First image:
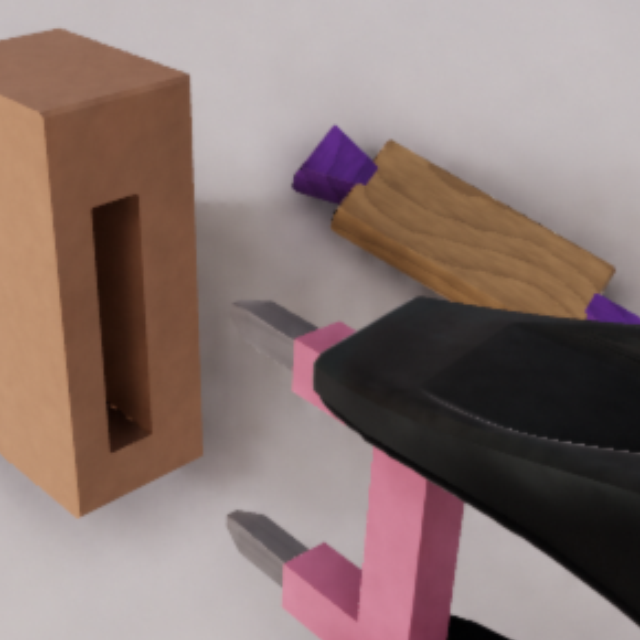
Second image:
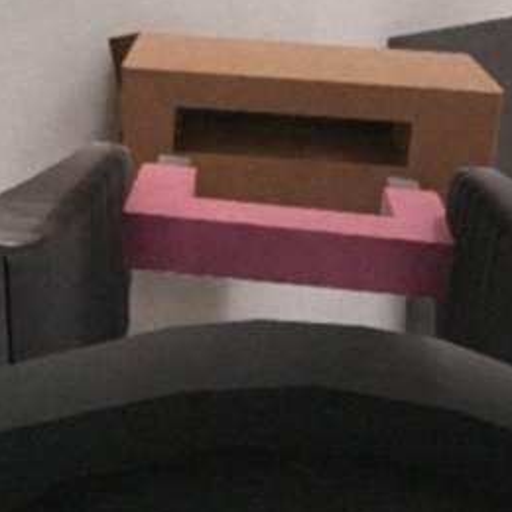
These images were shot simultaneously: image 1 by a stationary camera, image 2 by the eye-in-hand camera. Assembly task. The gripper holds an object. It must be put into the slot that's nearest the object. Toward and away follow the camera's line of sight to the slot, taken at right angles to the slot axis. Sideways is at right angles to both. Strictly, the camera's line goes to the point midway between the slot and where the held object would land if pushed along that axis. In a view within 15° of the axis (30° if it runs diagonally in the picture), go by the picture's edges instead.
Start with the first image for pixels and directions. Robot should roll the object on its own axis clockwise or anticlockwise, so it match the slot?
anticlockwise
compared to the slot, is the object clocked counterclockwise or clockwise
clockwise
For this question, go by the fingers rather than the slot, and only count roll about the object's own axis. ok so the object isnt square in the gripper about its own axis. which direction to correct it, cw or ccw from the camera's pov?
ccw
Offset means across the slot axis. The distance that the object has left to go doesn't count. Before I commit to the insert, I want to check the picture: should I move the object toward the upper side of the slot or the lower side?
Move it toward the upper side in the picture.
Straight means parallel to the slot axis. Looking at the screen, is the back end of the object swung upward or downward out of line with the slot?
downward
